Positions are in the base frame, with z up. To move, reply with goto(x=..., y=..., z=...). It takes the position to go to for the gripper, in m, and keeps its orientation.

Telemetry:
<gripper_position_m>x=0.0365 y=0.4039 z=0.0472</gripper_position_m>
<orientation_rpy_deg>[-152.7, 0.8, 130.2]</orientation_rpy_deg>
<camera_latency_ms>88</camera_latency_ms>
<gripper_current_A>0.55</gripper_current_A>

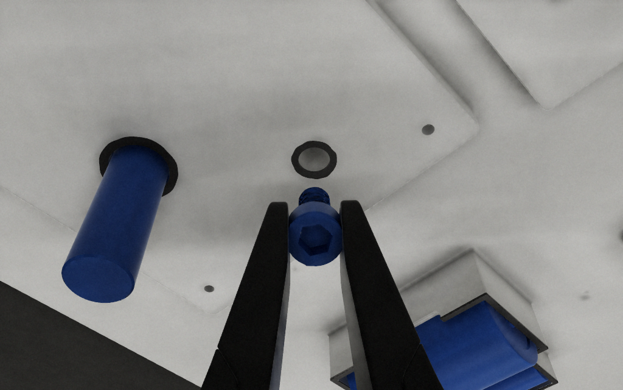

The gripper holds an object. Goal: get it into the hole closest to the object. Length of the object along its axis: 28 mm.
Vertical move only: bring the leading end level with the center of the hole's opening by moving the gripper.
goto(x=0.0365, y=0.4039, z=0.0324)

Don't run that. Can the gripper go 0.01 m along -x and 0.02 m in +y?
goto(x=0.0265, y=0.4239, z=0.0472)
